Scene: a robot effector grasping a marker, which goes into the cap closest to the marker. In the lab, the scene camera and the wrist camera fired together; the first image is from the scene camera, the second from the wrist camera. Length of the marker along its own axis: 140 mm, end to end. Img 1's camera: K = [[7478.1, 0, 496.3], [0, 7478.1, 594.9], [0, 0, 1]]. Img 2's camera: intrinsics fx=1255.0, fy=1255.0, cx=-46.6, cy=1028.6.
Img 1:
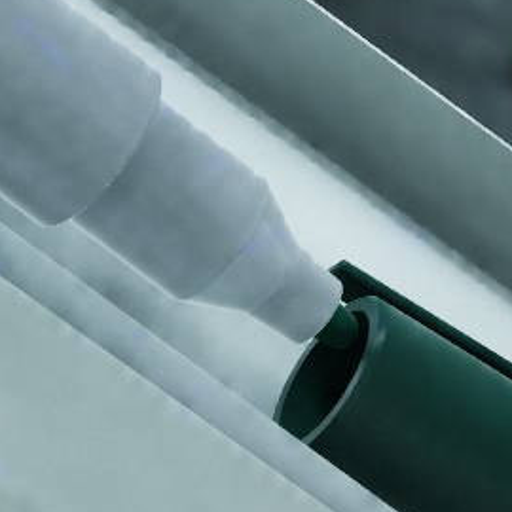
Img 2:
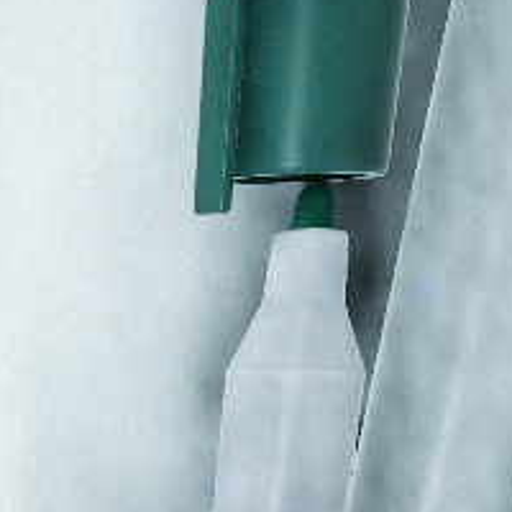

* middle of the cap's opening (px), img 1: (323, 376)
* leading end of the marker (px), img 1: (351, 339)
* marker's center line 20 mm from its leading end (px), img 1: (185, 213)
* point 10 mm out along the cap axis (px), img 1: (235, 322)
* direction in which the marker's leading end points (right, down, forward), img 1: [0.74, 0.55, 0.38]
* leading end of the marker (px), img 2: (316, 183)
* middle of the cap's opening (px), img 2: (295, 178)
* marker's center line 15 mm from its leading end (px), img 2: (296, 361)
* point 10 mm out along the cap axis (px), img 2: (284, 295)
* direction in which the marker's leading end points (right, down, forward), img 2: [0.01, -0.90, -0.44]
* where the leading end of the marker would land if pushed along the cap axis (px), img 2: (317, 174)
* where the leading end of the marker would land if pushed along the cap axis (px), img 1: (358, 343)
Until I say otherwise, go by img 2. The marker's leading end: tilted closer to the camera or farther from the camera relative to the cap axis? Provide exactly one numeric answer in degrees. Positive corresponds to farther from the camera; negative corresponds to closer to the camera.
5
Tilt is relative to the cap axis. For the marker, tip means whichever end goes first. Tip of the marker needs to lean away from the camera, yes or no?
No
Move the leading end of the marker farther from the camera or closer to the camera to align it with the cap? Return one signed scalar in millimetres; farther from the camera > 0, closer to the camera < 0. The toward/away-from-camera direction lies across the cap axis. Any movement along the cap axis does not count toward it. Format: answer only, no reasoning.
4.9
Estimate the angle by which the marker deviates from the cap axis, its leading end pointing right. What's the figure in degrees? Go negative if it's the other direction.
1
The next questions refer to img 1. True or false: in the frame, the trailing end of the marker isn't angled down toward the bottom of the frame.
True
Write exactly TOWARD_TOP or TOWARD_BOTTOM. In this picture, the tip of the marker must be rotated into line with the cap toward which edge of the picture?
TOWARD_TOP
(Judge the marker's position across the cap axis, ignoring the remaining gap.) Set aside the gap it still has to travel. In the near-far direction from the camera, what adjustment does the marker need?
Move it farther from the camera.
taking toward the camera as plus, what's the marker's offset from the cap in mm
+3.2 mm
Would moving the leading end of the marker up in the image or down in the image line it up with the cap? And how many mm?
4.2 mm down
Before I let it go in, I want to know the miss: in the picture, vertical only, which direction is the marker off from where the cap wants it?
Up
